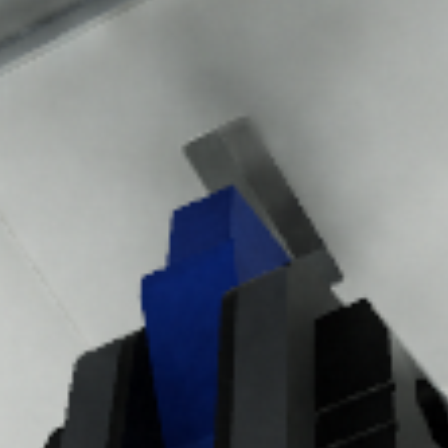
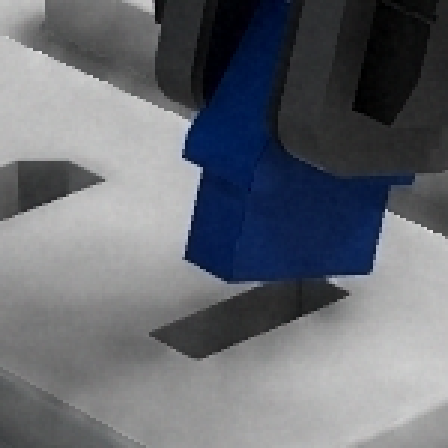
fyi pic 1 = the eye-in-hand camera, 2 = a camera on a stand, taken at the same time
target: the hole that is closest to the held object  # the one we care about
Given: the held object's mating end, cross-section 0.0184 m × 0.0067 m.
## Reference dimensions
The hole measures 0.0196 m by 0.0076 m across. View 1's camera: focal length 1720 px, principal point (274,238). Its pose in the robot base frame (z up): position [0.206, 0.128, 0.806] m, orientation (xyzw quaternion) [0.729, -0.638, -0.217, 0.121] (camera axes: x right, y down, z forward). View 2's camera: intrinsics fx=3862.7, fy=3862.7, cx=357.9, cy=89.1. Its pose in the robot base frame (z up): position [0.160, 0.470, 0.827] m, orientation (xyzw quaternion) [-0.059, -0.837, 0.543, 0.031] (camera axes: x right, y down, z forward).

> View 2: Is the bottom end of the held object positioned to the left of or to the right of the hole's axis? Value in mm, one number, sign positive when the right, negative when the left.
+2.8
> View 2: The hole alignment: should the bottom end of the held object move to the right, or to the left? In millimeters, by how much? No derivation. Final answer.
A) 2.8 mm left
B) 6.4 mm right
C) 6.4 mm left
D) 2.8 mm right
A
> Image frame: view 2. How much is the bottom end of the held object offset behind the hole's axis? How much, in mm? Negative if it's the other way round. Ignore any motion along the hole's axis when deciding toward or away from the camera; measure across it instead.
+0.3
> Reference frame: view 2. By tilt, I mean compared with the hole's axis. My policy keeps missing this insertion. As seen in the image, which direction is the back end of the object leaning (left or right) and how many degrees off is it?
Right, 13 degrees
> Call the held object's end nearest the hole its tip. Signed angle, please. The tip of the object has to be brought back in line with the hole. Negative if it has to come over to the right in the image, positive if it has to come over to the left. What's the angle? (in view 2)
-13°
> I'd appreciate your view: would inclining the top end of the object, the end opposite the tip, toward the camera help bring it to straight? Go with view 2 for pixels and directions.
Yes
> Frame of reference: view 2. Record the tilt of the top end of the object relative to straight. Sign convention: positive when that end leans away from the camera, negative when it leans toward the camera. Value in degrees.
10°
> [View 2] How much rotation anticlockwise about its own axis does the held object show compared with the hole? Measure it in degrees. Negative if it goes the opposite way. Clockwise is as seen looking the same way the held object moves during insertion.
-1
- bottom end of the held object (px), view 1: (253,262)
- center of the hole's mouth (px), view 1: (263,214)
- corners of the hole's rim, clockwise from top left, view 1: (179,146), (246,114), (345,280), (279,308)
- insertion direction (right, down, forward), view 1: [0.16, -0.45, 0.88]
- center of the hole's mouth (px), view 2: (249,312)
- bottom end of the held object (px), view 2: (278,266)
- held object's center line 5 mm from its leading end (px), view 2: (289,216)
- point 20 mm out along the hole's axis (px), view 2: (244,120)
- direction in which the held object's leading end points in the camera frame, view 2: [-0.21, 0.95, 0.23]
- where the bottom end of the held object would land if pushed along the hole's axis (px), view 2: (279,310)
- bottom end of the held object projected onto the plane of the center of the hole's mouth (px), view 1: (261,240)
